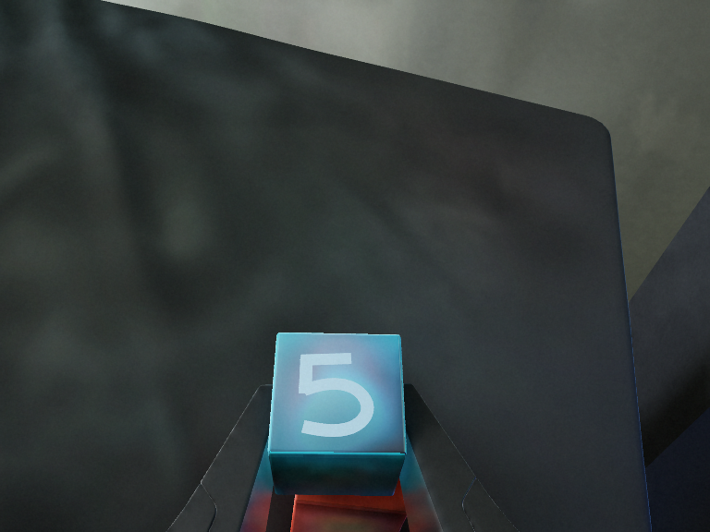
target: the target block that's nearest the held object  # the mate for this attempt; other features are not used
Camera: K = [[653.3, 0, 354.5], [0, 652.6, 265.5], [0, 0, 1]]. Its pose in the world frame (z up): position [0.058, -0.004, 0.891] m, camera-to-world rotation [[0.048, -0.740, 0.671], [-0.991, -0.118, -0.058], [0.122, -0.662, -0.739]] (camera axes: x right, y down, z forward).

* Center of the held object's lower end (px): (335, 438)
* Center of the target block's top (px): (355, 454)
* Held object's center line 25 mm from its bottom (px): (337, 398)
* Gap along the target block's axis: 9 mm
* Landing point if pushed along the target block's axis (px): (332, 453)
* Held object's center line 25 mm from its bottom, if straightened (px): (346, 389)

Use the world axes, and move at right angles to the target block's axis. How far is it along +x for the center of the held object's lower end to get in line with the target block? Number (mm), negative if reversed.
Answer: 0

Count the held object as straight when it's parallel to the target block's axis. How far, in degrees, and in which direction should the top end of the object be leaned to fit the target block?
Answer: 3° to the right

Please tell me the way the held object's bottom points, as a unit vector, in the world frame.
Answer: [0.10, -0.07, -0.99]

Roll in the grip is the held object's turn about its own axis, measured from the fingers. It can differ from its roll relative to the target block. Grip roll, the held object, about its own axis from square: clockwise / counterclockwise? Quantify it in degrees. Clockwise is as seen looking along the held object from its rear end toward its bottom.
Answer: Clockwise, 2°

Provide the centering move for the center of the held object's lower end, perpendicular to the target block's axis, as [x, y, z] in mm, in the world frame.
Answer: [0.4, -6.3, 0.0]

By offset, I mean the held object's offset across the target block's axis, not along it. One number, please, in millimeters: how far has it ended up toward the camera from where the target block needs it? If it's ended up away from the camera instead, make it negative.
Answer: +1 mm

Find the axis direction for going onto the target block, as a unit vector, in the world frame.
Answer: [0.00, 0.00, -1.00]

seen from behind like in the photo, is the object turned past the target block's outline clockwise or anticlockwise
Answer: anticlockwise

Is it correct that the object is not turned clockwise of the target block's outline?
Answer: Yes

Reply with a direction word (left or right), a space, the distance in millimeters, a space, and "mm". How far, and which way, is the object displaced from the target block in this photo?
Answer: left 6 mm

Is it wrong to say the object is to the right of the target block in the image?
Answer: Yes

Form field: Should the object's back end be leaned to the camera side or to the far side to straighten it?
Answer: The back end should be leaned 7° to the far side.
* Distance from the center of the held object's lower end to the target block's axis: 6 mm
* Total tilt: 7°
